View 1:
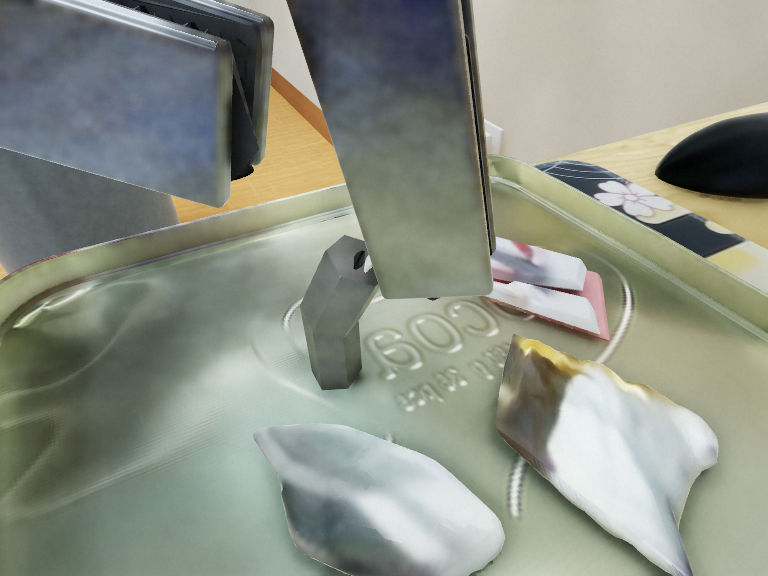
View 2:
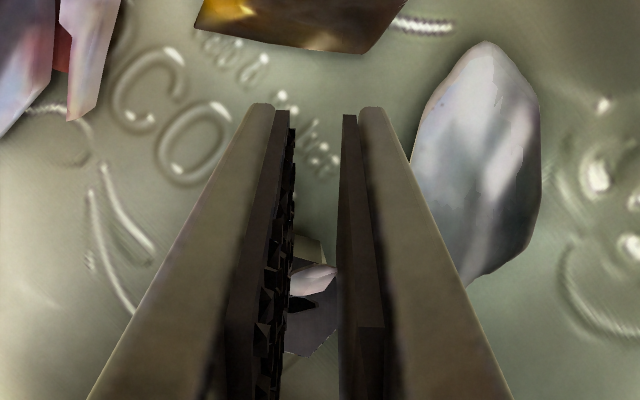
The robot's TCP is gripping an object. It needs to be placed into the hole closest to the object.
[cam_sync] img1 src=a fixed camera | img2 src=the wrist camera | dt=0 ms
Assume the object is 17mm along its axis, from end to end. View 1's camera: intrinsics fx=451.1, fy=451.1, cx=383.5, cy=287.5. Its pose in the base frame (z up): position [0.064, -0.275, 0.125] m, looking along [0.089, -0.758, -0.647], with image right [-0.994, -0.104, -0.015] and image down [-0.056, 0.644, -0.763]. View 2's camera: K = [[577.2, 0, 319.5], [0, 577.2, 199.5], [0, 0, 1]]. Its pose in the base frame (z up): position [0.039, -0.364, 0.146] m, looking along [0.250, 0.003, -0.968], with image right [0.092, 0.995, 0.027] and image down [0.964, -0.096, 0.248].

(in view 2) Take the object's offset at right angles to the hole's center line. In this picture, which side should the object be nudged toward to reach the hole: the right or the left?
It should be nudged toward the left.

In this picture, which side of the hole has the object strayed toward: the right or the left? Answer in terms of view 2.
It has strayed toward the right.

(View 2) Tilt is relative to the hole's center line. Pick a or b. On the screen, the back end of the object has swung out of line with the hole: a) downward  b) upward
b

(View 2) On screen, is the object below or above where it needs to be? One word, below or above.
above

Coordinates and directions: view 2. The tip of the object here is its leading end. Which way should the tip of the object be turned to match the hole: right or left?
Right

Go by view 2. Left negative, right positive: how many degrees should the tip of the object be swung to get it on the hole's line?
5°
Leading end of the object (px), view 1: (366, 264)
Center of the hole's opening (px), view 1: (359, 259)
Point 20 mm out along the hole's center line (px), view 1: (389, 203)
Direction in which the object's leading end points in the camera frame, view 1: [-0.51, 0.47, 0.72]
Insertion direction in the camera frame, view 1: [-0.40, 0.61, 0.68]
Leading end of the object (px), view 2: (302, 291)
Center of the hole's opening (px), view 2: (294, 304)
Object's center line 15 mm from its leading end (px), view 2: (315, 271)
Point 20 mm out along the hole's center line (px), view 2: (298, 302)
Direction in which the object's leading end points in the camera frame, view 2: [-0.16, 0.34, 0.93]
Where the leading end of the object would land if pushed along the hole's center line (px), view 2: (302, 291)
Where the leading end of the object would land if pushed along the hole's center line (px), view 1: (365, 266)

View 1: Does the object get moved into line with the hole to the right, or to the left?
left
